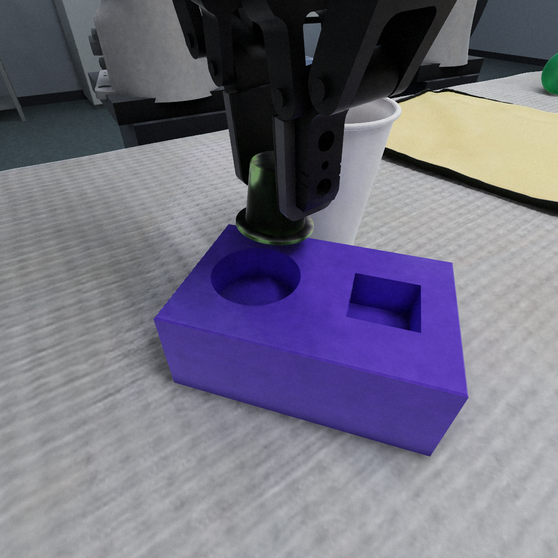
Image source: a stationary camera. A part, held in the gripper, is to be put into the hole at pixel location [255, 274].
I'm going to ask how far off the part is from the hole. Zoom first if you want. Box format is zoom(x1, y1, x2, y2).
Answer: zoom(170, 140, 390, 360)
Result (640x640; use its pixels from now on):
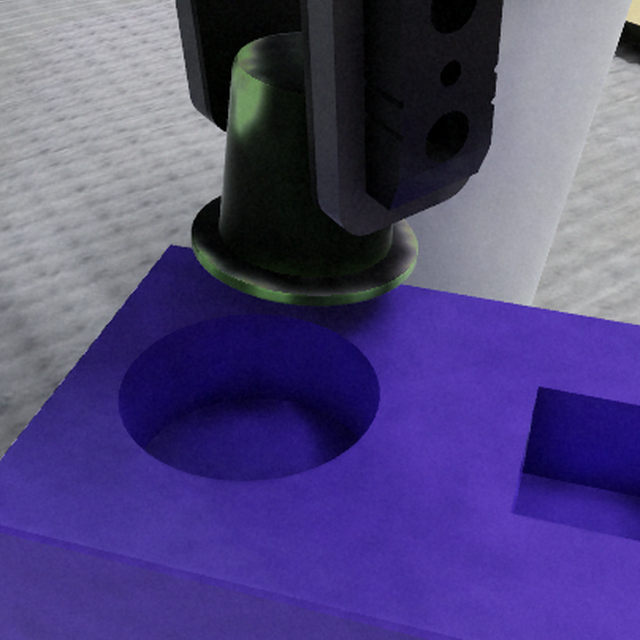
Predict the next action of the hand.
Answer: Tilt the part's top 5 degrees left, pivoting on its lower end. Shift the part 8 mm left and 22 mm closer to the camera. Then slide it straight in.
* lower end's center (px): (304, 245)
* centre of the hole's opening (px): (249, 389)
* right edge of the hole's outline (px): (379, 386)
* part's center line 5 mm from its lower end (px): (307, 215)
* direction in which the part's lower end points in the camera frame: [-0.09, 0.78, 0.62]
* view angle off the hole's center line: 51 degrees
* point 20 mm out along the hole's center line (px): (244, 269)
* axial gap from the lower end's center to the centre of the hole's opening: 10 mm
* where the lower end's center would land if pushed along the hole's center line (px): (304, 301)
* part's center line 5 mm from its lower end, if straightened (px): (304, 216)
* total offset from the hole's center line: 23 mm
